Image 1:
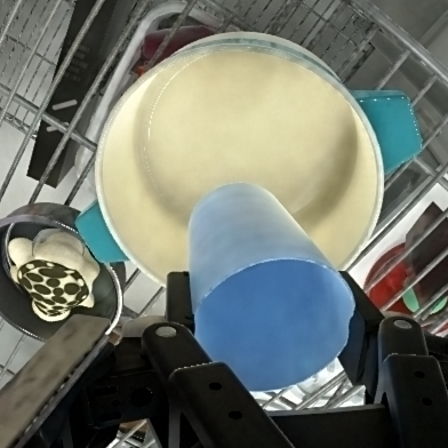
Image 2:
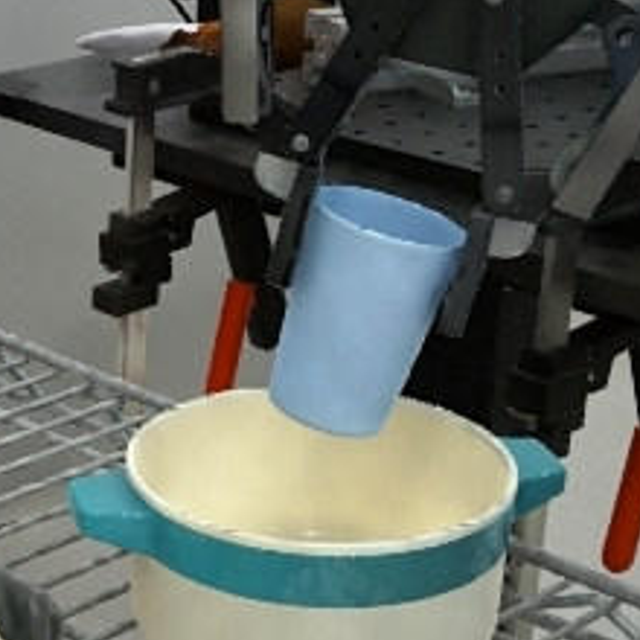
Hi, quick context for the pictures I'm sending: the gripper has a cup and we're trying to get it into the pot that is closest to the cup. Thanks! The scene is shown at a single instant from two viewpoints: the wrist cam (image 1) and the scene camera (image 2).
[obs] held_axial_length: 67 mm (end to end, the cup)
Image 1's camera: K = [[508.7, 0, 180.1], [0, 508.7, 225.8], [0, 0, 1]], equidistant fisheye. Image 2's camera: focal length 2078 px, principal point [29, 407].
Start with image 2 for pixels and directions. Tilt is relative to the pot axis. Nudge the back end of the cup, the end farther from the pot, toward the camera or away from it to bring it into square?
Toward the camera
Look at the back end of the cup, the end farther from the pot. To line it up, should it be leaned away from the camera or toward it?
Toward it
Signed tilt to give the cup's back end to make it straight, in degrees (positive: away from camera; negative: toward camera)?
-2°
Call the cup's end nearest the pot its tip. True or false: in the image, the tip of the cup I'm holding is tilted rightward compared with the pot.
False
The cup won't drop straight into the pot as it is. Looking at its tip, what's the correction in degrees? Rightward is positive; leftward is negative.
+14°
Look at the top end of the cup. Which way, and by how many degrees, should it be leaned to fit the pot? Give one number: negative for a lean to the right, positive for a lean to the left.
+14°
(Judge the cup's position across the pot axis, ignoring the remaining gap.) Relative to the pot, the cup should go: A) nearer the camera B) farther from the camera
B
